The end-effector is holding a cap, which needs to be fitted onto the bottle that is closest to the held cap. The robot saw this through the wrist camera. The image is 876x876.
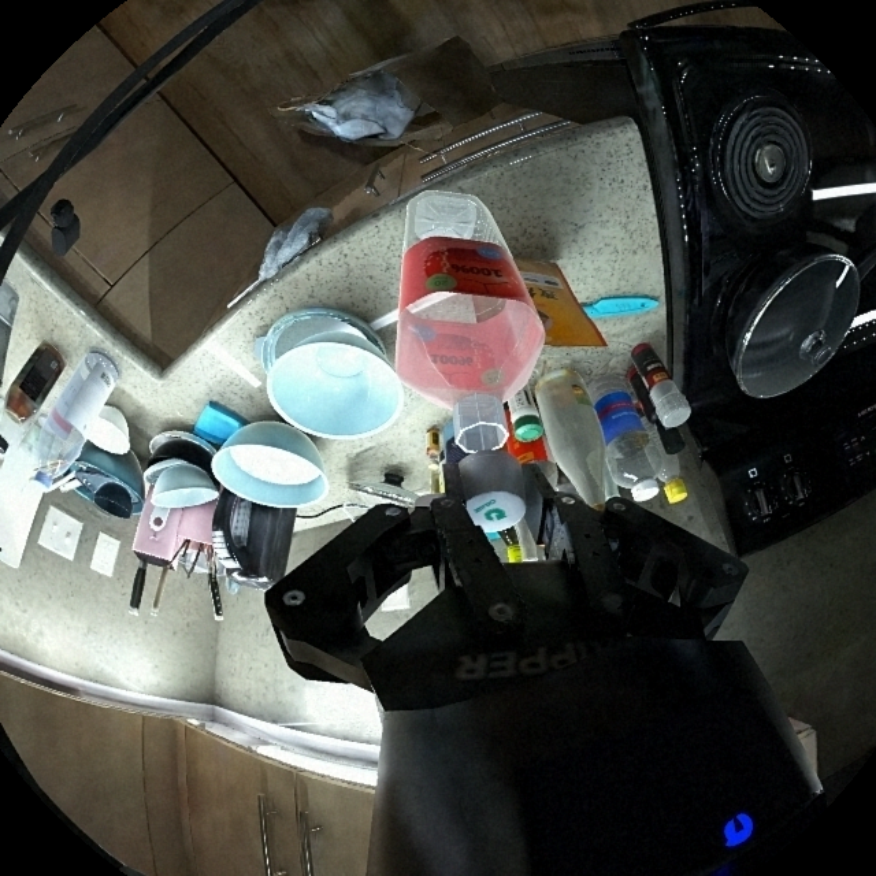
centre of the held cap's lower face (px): [487, 474]
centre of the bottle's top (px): [482, 438]
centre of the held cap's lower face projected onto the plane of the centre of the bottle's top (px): [482, 438]
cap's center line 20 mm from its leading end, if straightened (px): [492, 512]
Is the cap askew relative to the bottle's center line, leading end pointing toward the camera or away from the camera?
away
